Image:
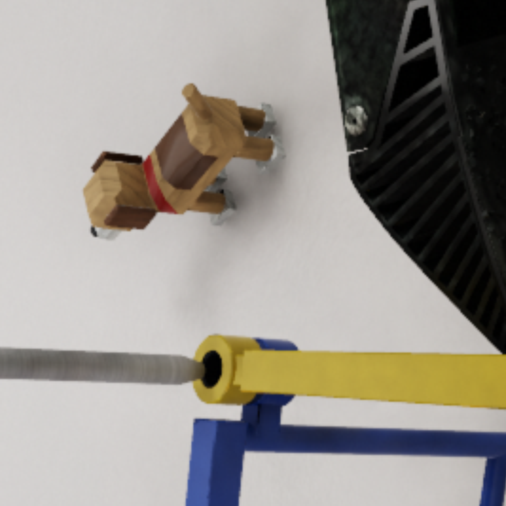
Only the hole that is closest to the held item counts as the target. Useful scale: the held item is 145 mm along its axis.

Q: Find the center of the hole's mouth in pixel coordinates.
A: [210, 369]

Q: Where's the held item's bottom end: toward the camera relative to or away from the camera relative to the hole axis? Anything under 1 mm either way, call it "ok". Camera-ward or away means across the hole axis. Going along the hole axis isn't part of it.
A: Away

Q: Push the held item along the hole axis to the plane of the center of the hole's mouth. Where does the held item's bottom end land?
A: [206, 371]

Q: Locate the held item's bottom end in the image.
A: [200, 370]

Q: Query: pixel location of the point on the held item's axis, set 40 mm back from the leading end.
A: [22, 363]

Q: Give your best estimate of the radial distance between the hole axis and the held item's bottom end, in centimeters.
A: 0.16 cm
